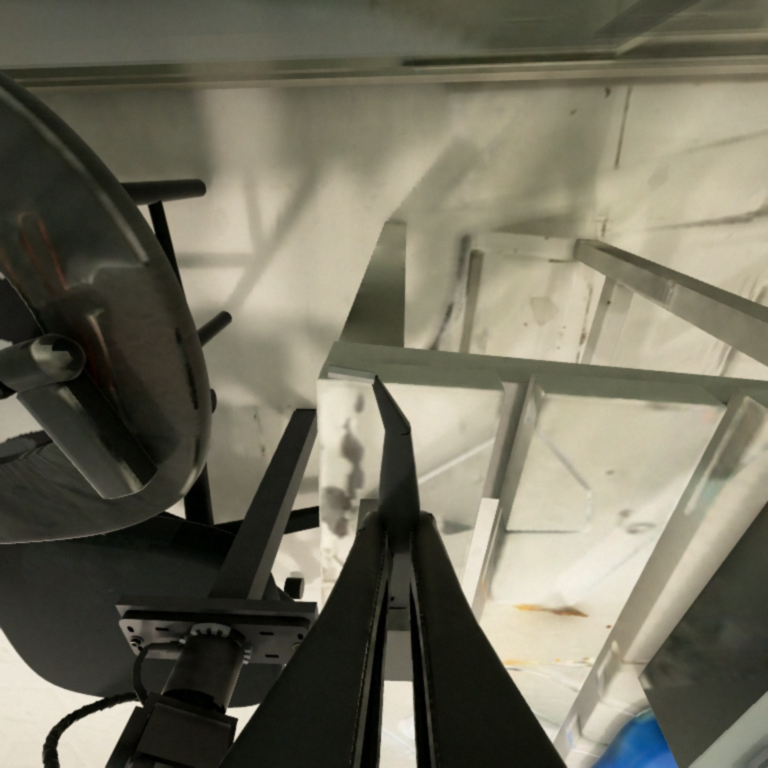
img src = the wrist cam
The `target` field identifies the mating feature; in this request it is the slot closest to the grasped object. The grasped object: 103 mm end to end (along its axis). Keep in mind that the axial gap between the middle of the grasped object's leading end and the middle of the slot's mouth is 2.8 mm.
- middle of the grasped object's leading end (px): x=399, y=604
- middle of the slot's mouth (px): x=392, y=604
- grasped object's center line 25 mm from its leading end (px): x=399, y=573
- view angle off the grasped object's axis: 17°
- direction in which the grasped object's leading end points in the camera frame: [0.04, 0.71, 0.70]
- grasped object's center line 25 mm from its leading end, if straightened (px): x=399, y=550
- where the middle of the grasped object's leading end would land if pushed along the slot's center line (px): x=400, y=609

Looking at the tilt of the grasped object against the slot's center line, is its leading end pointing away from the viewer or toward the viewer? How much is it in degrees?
17° away

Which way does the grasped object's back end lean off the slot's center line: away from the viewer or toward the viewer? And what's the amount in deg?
17° toward

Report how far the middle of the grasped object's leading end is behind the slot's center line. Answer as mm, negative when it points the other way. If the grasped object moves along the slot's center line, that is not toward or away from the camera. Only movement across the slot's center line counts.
-1.8

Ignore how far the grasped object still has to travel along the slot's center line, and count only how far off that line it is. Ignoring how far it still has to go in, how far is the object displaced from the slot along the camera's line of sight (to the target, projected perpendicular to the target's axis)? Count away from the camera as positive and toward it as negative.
-1.8 mm

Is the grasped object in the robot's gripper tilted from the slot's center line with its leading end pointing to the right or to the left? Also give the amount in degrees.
1° right

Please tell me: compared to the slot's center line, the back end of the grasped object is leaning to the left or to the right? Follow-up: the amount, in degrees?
1° left
